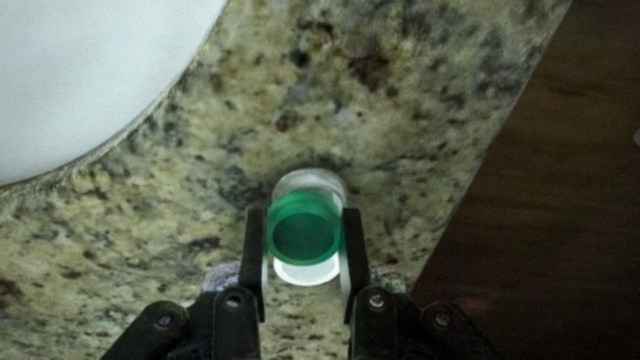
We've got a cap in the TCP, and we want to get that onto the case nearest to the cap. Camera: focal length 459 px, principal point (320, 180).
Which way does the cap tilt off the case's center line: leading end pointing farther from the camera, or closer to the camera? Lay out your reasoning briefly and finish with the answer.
If it were straight, the cap would be seen about 47° from end-on
It's seen about 38° from end-on
Its rear end leans 47 - 38 = 9° closer to the camera, so its leading end points farther from the camera
Answer: farther

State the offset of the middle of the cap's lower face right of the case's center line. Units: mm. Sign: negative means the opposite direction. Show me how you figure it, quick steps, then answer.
Leading end at (303, 222), case at (311, 209)
Gap along the axis ≈ 5.9 mm
Pushed straight on, it lands at (302, 212)
Its miss has a component of 9.1 px left
Scale that way ≈ 2.48 px/mm
Offset = 9.1 / 2.48 = 3.7 mm
Answer: -3.7

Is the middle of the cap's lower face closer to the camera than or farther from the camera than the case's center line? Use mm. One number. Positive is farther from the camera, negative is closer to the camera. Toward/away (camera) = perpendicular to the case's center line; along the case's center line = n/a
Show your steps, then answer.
Leading end at (303, 222), case at (311, 209)
Gap along the axis ≈ 5.9 mm
Pushed straight on, it lands at (302, 212)
Its miss has a component of 1.9 px farther from the camera
Scale that way ≈ 1.75 px/mm
Offset = 1.9 / 1.75 = 1.1 mm
Answer: 1.1
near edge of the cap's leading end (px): (301, 190)
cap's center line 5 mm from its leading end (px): (303, 230)
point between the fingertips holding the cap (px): (303, 221)
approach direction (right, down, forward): [-0.05, -0.66, 0.75]
